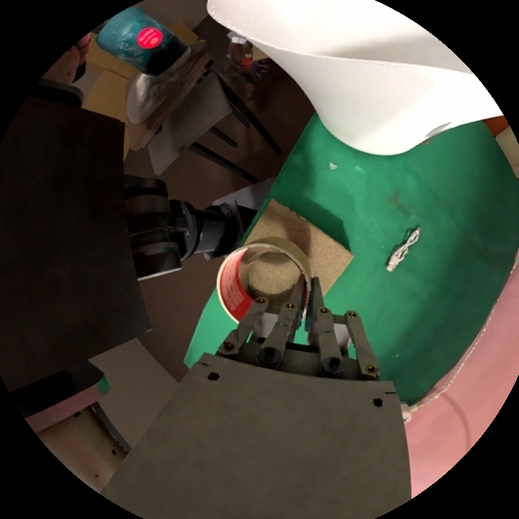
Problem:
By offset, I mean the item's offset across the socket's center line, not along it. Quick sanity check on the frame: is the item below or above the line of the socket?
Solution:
Above

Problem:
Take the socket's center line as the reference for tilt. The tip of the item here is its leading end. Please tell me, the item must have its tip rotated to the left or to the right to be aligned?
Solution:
To the right.

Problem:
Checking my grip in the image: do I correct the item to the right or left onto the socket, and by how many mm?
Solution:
Left, 11.3 mm

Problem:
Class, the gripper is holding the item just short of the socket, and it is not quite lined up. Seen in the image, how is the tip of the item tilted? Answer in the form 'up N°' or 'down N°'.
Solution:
up 6°
